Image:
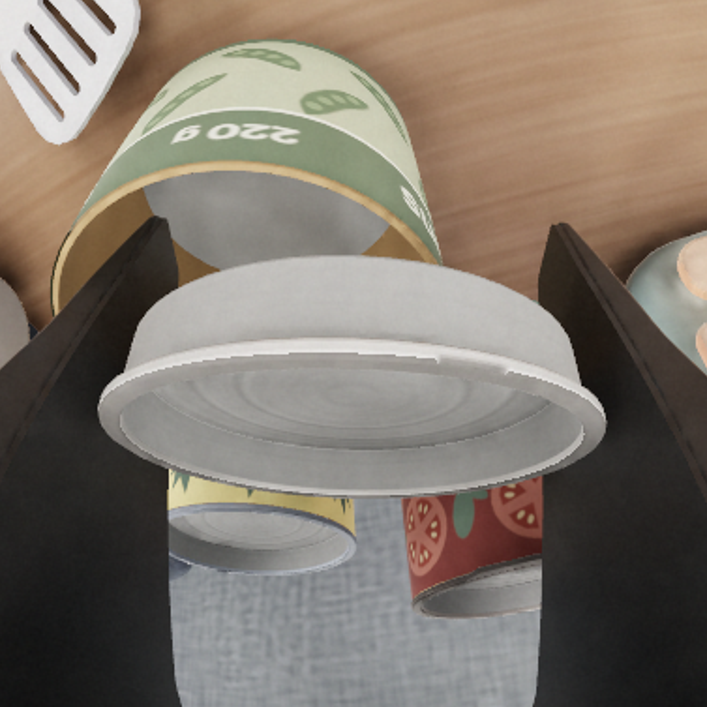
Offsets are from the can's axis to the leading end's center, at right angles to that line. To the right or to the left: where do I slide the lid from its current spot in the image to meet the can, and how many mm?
To the left, 16 mm

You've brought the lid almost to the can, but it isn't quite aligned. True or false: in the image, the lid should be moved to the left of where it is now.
True

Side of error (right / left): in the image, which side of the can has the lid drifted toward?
Right

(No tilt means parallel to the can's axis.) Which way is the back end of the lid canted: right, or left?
It's canted left.

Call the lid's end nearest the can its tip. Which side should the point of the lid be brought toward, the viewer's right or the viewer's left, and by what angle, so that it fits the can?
The viewer's left, 2°

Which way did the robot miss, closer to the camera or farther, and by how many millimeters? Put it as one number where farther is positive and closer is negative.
-5 mm

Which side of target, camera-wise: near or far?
Near.

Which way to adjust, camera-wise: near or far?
Far.

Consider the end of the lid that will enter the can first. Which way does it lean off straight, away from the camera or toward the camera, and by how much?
Toward the camera, 15°

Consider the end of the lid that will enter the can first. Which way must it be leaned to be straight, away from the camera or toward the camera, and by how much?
Away from the camera, 15°

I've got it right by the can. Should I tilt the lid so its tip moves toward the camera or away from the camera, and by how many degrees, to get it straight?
Tip away from the camera, 15°
